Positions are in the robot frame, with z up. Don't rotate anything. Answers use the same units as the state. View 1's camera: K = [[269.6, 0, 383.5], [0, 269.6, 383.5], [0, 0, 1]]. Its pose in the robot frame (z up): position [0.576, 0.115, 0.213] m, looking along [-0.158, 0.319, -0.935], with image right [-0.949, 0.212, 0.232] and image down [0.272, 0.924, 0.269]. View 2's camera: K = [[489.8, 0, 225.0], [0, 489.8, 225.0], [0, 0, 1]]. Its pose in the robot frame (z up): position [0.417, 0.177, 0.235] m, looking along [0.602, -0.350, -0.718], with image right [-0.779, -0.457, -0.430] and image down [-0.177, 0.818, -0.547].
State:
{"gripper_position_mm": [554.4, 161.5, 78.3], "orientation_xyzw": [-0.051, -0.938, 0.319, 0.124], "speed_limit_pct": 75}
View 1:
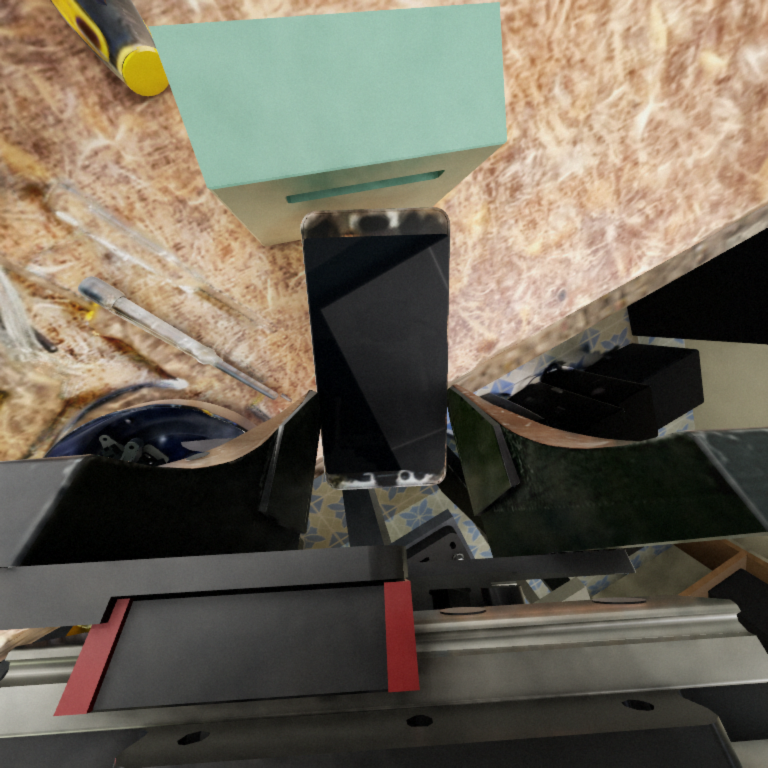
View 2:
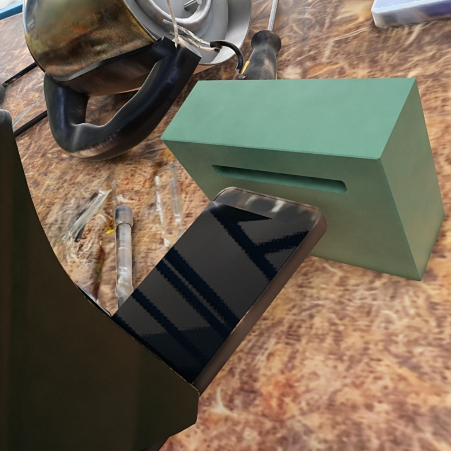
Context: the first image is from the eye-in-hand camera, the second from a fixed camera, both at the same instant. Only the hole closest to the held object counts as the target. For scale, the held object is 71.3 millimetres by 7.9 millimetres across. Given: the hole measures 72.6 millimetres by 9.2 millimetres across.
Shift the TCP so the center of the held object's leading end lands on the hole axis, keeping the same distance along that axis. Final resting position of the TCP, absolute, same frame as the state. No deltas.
[557.1, 161.5, 83.2]
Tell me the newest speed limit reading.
75%
